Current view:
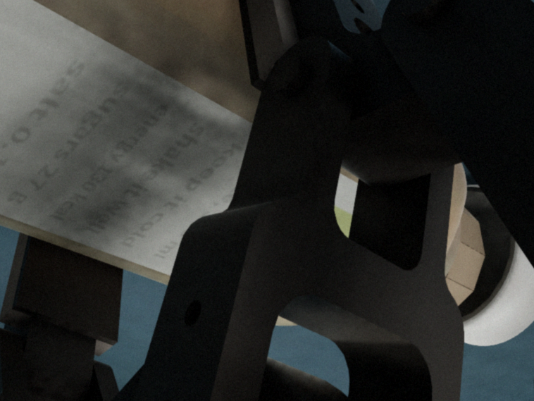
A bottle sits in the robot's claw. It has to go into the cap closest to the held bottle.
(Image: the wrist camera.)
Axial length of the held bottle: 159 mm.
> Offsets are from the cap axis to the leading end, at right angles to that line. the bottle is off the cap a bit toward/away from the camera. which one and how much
away, 3.0 mm

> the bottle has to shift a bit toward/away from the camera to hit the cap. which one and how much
toward, 3.0 mm

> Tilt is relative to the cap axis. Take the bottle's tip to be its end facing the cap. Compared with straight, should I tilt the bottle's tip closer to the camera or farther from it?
Closer to the camera.

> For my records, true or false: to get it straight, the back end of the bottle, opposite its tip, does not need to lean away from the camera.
False

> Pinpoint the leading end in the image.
(423, 256)

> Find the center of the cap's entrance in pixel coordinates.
(451, 253)

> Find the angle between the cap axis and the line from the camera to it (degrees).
47

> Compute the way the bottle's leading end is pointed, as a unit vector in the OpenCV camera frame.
[0.74, 0.41, 0.53]

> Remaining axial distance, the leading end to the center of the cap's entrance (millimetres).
5.4 mm

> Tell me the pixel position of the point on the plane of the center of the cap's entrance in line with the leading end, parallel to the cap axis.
(437, 264)

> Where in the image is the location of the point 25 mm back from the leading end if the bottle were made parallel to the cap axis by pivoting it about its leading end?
(354, 221)

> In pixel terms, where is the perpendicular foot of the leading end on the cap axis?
(437, 246)
